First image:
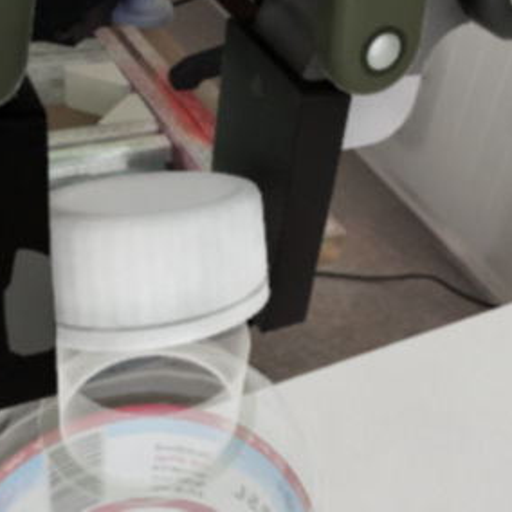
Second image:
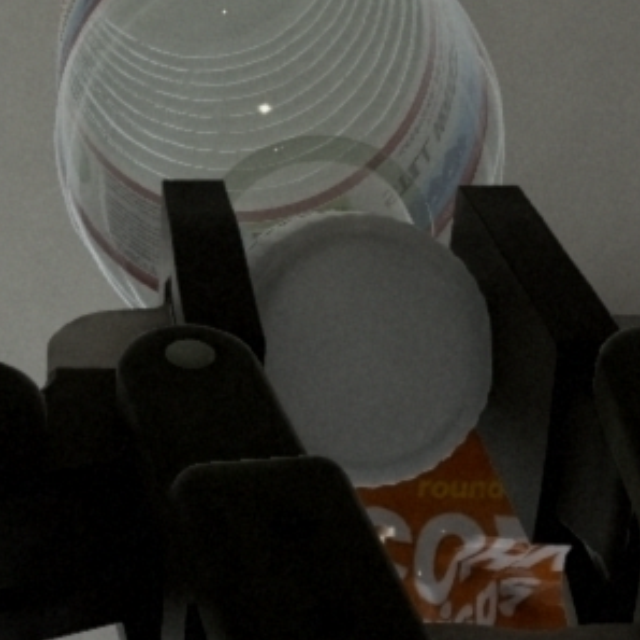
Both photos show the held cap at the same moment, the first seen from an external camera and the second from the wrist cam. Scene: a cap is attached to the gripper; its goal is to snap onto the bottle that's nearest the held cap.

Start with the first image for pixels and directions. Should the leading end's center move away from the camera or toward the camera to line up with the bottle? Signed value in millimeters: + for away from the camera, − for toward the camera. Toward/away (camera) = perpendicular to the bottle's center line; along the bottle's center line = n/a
0.5
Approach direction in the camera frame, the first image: [-0.21, 0.81, 0.54]
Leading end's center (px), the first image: [156, 301]
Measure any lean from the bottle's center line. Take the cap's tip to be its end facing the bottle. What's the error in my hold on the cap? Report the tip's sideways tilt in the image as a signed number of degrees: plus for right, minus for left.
9°
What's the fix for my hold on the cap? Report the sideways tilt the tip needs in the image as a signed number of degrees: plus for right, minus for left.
-9°
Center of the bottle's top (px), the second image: [315, 250]
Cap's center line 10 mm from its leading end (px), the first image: [148, 225]
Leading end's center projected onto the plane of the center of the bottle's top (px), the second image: [311, 253]
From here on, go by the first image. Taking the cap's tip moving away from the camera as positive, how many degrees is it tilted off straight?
-23°
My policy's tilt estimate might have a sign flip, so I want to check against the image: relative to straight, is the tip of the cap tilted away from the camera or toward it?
The tip is tilted toward the camera.
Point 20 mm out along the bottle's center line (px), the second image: [341, 331]
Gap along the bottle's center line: 20.7 mm
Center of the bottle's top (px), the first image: [152, 403]
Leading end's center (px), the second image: [338, 338]
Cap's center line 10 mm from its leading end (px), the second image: [355, 346]
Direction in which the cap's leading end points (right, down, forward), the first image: [0.03, 0.97, 0.23]
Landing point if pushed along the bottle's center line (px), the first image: [150, 406]
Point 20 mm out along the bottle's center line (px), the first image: [159, 302]
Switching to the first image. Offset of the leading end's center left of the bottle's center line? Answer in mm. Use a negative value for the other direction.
0.3
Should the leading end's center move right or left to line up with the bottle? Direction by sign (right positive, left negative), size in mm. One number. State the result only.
0.3
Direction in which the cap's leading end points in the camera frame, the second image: [-0.03, 0.08, 1.00]
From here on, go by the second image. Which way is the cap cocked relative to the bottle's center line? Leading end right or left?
Left
